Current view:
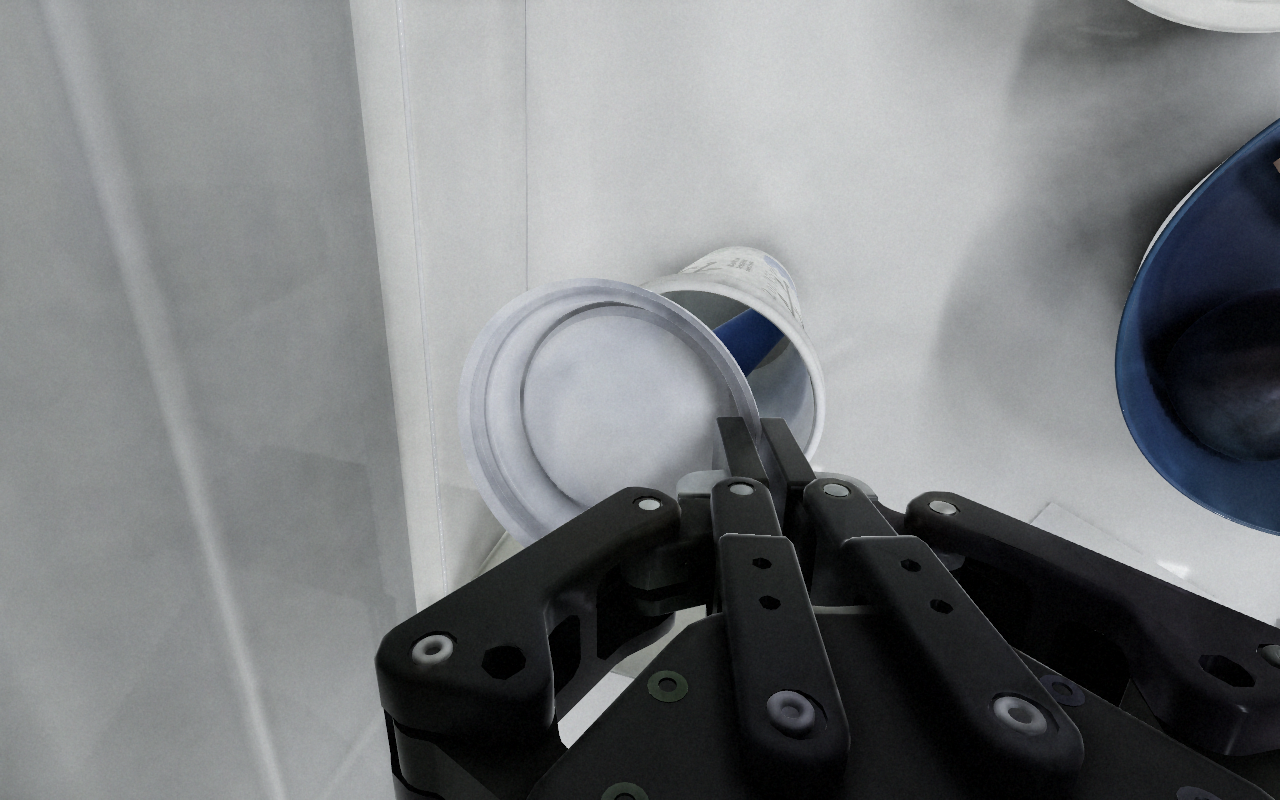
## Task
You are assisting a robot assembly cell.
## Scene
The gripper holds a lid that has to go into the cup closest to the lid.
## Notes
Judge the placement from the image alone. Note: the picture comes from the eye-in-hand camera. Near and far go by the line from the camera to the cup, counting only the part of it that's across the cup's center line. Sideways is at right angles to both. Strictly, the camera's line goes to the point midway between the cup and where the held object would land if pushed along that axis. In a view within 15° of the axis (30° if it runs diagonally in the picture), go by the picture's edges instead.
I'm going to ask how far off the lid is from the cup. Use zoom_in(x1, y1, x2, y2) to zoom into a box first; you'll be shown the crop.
zoom_in(430, 140, 960, 670)
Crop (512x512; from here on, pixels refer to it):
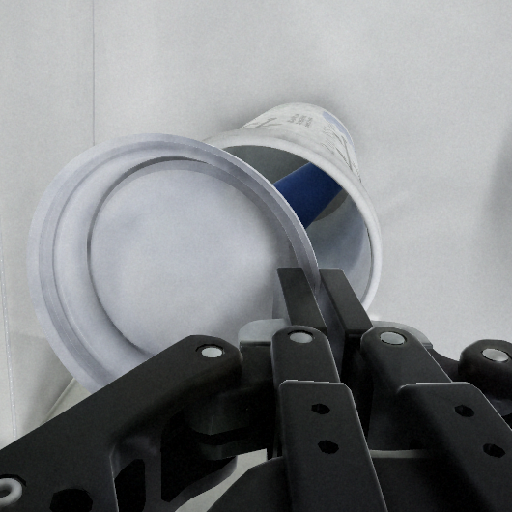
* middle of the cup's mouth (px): (254, 256)
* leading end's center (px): (188, 271)
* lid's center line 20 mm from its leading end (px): (163, 294)
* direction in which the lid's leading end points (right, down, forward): [0.34, -0.30, 0.89]
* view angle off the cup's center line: 28°
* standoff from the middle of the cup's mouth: 36.7 mm
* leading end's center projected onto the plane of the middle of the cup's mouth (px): (216, 226)

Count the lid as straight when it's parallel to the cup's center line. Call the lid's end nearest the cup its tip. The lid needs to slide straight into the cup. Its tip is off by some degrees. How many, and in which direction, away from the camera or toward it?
4 degrees, away from the camera.

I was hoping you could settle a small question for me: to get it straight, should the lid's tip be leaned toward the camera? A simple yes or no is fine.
Yes

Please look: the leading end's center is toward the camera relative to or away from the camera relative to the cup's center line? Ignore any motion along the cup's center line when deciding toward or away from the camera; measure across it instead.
toward

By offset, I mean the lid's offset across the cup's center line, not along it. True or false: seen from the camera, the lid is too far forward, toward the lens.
True

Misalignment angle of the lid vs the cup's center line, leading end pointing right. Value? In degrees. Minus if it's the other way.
7

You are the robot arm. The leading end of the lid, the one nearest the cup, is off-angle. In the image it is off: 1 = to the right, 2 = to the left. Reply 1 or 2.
1
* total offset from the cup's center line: 17.8 mm
